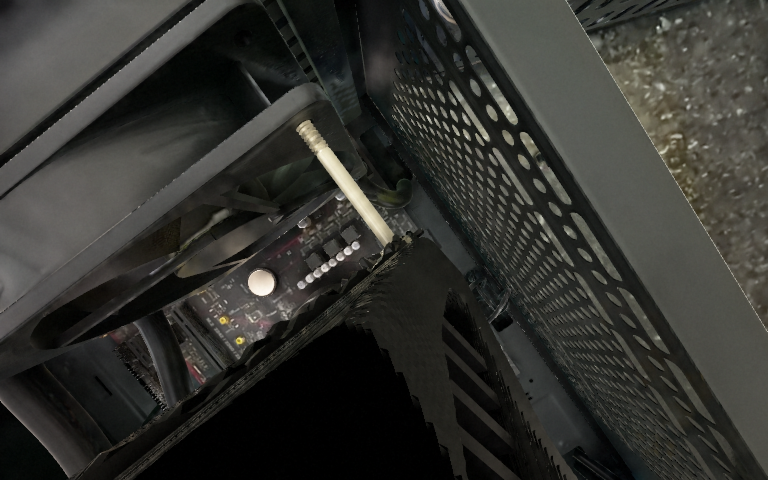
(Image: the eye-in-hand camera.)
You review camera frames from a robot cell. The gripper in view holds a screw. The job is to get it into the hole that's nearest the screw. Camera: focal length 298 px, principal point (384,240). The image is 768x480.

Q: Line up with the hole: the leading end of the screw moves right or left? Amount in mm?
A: 0 mm
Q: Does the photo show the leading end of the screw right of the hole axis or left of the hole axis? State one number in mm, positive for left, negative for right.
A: 0
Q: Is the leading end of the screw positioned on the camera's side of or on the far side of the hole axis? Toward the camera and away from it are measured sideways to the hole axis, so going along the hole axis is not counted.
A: camera's side
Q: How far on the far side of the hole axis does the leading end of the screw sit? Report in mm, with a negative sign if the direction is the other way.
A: -3
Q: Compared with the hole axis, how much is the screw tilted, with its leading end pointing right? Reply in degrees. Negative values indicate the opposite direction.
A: -1
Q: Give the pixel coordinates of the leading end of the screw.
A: (301,123)
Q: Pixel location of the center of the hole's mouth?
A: (305,125)
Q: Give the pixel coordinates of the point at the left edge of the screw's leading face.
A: (294,129)
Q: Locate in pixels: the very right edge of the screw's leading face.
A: (309,118)
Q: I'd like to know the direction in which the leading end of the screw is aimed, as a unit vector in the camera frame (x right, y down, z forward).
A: [-0.60, -0.80, -0.10]
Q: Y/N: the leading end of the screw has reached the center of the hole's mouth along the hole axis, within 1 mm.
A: yes
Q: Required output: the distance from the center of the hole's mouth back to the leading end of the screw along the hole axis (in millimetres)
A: 0 mm
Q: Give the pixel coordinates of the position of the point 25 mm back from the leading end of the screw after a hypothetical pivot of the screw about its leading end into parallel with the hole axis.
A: (376,226)
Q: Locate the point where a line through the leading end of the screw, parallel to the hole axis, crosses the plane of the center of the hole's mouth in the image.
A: (300,122)
